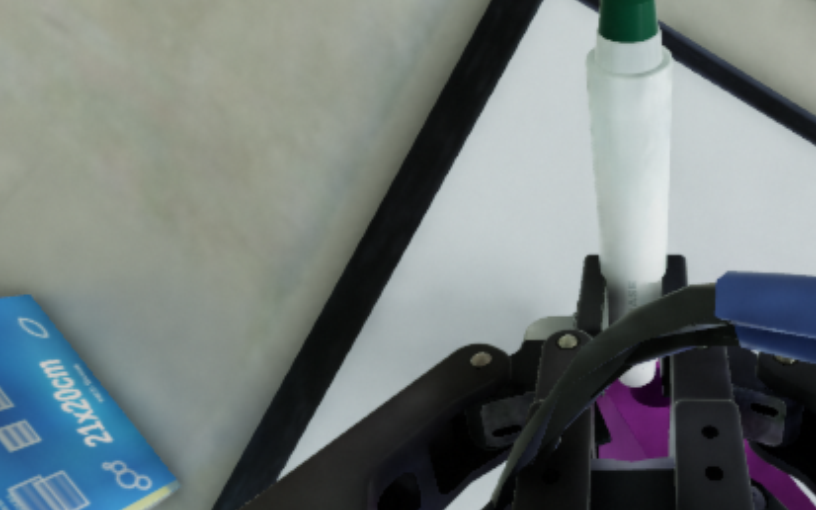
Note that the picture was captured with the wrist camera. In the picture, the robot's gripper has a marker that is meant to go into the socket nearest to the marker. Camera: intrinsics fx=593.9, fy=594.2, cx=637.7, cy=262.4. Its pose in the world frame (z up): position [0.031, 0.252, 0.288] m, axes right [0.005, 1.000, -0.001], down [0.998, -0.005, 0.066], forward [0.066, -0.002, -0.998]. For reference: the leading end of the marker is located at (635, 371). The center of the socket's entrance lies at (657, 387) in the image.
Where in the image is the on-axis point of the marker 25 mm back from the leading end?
(634, 325)
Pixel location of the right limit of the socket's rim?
(686, 387)
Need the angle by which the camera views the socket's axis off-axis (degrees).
48
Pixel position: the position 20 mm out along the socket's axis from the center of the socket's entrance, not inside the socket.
(658, 338)
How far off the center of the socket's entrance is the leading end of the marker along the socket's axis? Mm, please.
3.2 mm
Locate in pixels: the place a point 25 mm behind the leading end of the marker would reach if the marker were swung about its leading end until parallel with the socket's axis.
(634, 310)
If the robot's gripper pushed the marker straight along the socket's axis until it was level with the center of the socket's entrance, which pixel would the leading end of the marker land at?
(635, 378)
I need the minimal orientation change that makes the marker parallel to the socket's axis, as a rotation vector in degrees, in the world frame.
[0, -16, 0]
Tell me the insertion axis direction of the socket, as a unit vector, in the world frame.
[0.90, 0.00, -0.44]
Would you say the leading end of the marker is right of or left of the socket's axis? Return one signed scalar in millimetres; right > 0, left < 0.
-7.5
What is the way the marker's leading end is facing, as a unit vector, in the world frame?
[0.74, 0.00, -0.68]
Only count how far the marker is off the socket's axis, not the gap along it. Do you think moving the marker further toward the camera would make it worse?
No
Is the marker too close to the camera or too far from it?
Too far
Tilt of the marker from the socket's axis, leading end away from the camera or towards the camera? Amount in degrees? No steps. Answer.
16° away
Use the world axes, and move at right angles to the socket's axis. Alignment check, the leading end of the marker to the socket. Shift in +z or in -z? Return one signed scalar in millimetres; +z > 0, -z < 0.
3.7
